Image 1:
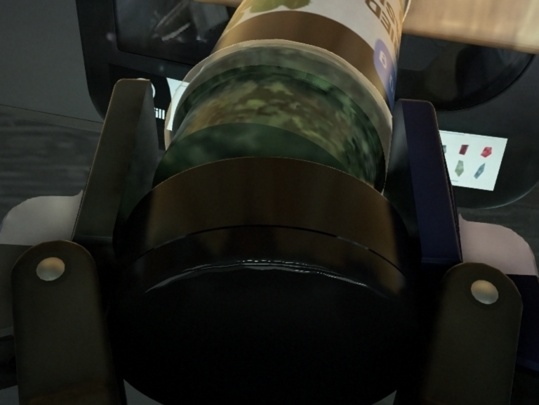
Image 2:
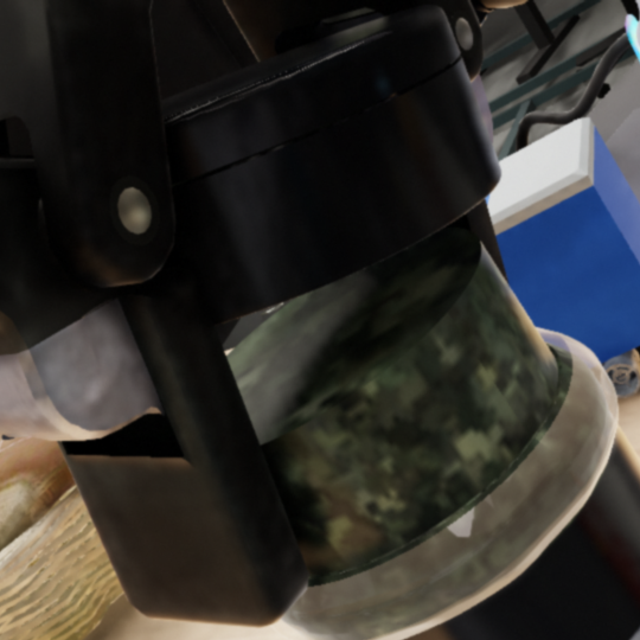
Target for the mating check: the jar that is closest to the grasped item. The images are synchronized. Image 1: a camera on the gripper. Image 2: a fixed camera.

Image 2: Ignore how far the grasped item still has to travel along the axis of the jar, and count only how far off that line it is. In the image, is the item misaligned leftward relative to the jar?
No
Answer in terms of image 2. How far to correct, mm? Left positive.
2.8 mm
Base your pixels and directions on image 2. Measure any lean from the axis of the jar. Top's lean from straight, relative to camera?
2.8° away from the camera.
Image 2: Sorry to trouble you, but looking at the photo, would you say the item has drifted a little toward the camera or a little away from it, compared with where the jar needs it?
away
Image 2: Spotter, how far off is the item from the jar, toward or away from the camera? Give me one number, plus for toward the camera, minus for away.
-2.3 mm
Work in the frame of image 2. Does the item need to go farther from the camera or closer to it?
Closer to the camera, by 2.3 mm.
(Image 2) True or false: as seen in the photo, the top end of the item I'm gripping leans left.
False
